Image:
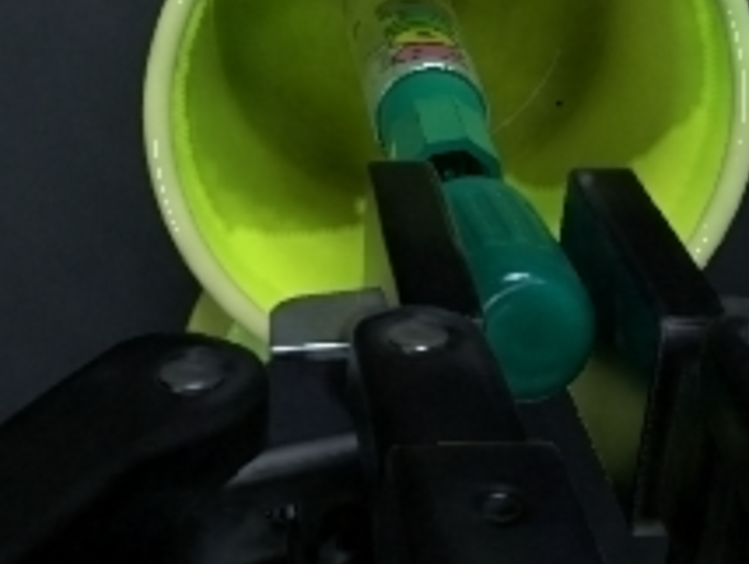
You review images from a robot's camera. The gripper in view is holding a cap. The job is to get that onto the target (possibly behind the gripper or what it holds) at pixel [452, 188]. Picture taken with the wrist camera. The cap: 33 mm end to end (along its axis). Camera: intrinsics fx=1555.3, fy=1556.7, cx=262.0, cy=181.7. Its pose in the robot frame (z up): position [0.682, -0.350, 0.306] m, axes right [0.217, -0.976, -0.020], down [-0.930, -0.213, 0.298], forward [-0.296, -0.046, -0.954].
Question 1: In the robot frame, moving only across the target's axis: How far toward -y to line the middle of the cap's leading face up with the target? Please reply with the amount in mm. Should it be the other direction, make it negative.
-2.2
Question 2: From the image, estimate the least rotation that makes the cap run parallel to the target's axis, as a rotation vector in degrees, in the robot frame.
[-2, -5, 0]
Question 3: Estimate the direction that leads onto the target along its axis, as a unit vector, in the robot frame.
[0.00, 0.00, -1.00]
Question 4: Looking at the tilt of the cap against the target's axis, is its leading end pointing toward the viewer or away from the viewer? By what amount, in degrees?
away, 3.3 degrees
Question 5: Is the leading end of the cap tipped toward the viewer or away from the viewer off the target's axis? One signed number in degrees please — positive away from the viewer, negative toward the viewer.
3.3
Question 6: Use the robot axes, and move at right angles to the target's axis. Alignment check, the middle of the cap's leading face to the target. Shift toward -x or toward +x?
+x
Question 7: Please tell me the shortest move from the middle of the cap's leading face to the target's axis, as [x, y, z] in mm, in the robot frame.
[3.9, 2.2, 0.0]
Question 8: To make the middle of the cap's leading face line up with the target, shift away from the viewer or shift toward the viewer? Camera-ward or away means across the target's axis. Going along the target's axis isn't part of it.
toward
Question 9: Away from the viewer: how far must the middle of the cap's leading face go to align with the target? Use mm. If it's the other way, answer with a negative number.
-4.5
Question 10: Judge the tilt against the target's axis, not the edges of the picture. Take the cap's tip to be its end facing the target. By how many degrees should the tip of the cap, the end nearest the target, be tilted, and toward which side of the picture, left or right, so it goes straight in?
3.9° to the right
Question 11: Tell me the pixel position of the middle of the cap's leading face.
(470, 248)
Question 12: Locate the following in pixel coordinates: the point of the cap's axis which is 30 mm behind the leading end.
(518, 330)
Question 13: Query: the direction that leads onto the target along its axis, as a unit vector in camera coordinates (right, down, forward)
[0.02, -0.30, 0.95]
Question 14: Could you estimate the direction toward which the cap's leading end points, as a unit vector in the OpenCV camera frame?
[-0.03, -0.22, 0.97]
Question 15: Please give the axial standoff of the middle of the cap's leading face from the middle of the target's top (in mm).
9.6 mm
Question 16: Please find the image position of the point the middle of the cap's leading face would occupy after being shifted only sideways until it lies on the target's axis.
(460, 213)
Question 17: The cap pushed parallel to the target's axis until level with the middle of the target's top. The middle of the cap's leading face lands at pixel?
(462, 222)
